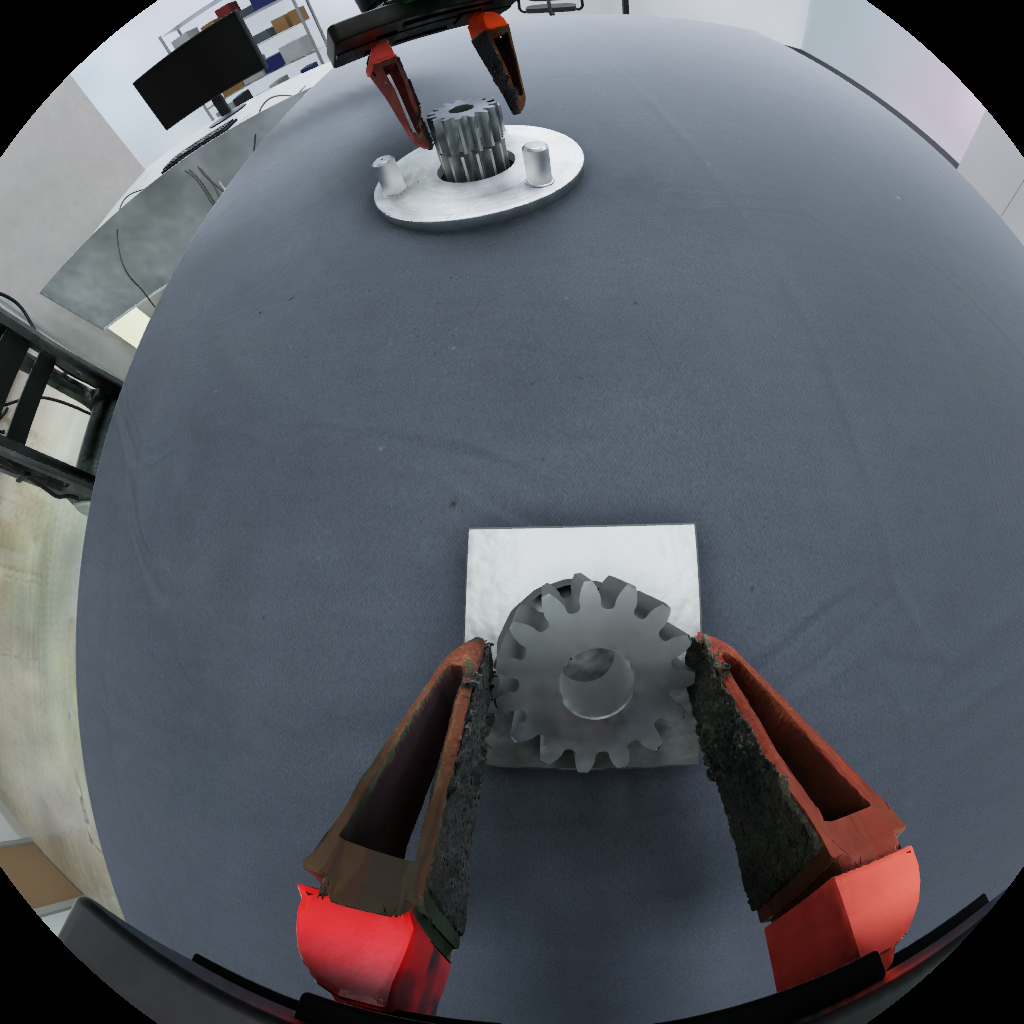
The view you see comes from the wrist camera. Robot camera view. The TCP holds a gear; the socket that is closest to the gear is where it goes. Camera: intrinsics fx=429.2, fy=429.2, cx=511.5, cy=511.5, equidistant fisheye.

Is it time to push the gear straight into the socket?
Not yet. Swing the gear's tail end 4° left and 12° toward the top of the picture, pivoting on its leading end. Shift the gear 2.7 mm left and 1.1 mm toward the bottom of the picture. Then slide it straight in.
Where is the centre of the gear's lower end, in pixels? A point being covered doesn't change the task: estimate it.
x=585, y=653
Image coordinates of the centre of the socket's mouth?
x=575, y=657
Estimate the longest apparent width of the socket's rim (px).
159
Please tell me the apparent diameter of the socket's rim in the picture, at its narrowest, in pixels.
154
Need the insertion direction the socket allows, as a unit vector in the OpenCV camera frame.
[0.15, 0.28, 0.95]
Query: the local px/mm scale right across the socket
3.7
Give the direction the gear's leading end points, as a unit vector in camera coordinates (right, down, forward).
[0.07, 0.08, 0.99]
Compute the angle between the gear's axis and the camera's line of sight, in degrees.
16
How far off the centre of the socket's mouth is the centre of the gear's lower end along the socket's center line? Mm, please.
Can't tell exactly from nearly end-on: probably 0 to 9 mm. A side view would help.
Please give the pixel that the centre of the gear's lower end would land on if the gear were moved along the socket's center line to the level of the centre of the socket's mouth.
x=585, y=653
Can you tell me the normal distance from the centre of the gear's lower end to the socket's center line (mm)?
2.9
